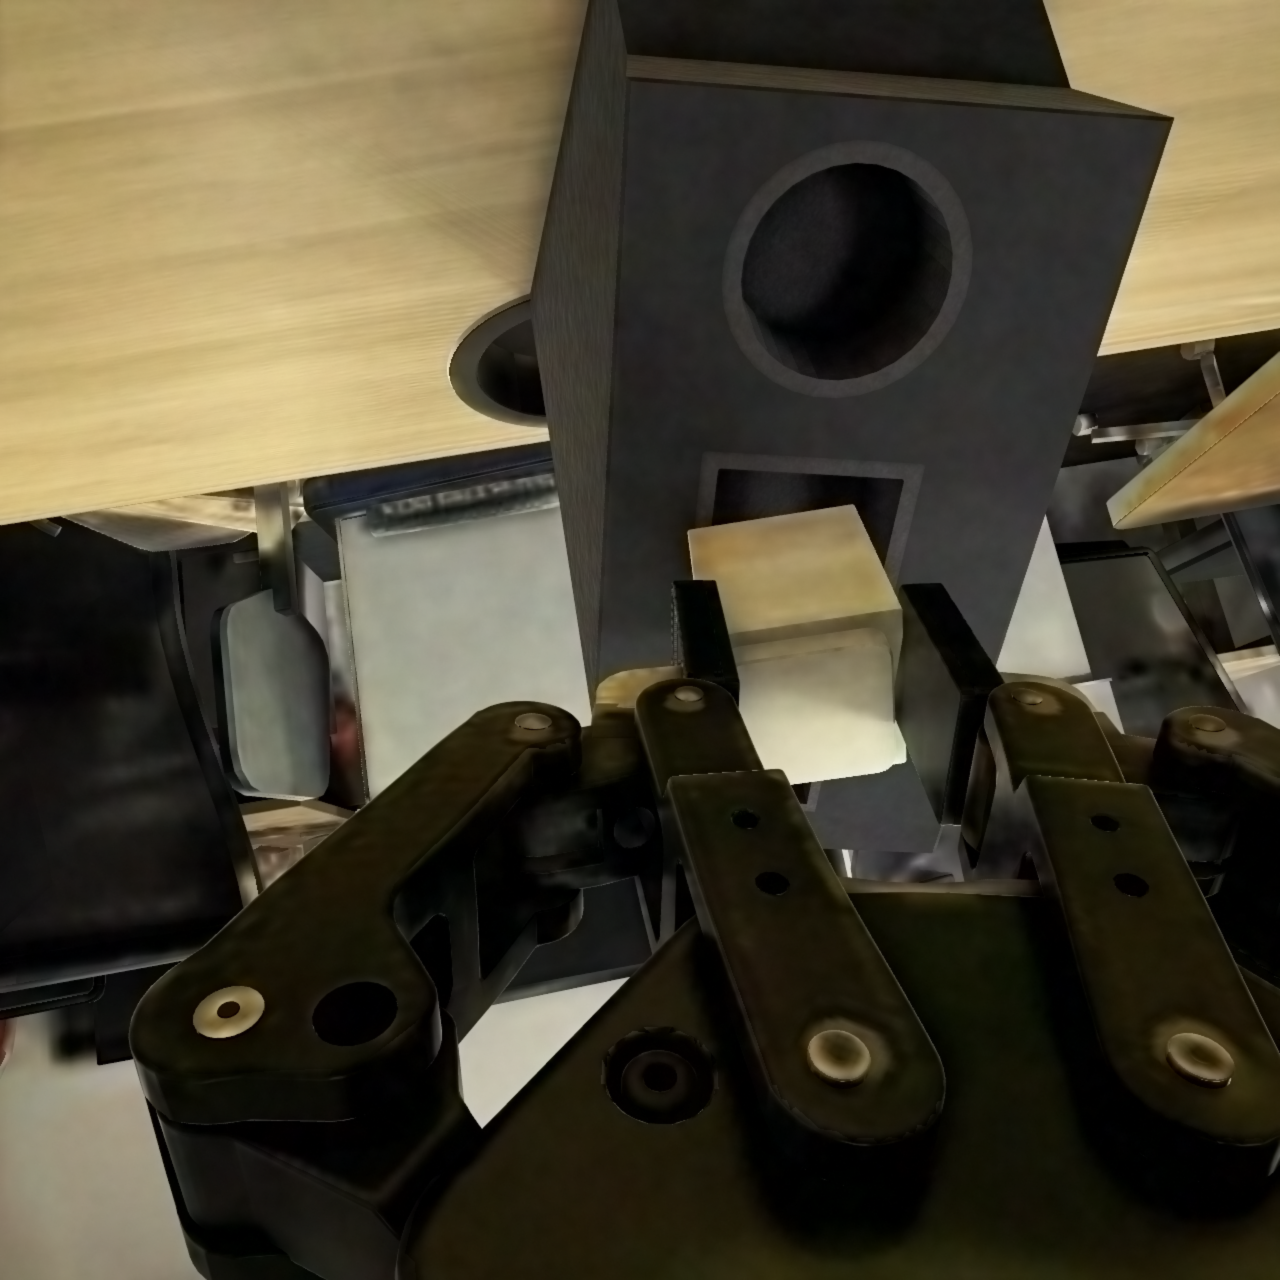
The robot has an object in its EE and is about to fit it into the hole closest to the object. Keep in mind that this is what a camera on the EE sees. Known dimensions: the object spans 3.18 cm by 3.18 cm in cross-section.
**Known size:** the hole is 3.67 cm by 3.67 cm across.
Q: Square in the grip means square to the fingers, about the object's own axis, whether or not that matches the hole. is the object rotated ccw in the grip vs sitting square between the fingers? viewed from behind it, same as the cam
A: yes

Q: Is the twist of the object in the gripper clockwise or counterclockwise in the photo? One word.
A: counterclockwise

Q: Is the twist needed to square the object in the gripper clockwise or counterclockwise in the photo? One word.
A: clockwise

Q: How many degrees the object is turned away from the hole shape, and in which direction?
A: 13° counterclockwise

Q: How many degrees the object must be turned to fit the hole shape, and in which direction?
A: 13° clockwise

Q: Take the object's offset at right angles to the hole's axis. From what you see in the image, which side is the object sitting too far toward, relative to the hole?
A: The left

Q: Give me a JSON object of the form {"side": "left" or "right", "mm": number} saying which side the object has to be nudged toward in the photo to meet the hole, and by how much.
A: {"side": "right", "mm": 5.4}

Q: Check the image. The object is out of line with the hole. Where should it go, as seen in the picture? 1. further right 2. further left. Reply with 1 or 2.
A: 1
